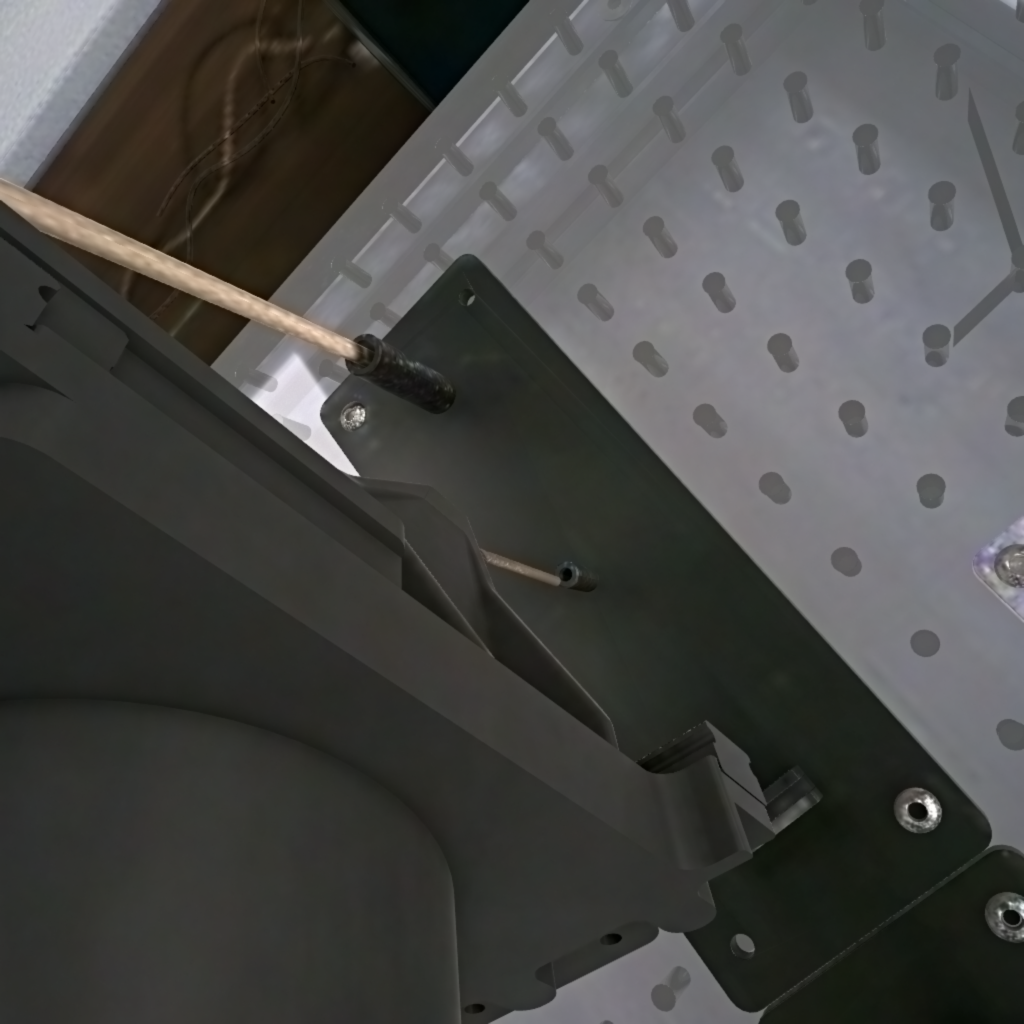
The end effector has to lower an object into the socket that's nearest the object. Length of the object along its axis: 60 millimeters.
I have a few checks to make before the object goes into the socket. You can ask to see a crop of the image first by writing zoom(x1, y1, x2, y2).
zoom(480, 520, 580, 620)
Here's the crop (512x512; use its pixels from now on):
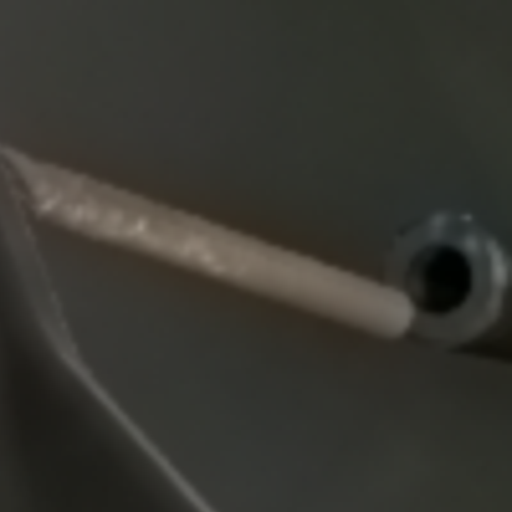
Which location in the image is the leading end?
(393, 315)
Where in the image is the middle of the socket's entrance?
(439, 279)
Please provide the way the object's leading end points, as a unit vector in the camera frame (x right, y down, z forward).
[0.52, 0.24, 0.82]
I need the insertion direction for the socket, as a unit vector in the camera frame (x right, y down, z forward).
[0.43, 0.15, 0.89]
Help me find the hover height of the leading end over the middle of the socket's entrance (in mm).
5.4 mm
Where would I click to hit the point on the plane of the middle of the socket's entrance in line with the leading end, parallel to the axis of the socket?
(437, 324)
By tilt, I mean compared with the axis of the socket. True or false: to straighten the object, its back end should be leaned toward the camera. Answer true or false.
true
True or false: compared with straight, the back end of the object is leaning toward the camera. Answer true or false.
false
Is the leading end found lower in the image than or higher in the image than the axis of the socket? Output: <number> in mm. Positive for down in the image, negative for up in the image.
2.1
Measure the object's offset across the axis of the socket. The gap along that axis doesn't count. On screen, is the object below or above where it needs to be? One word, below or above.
below
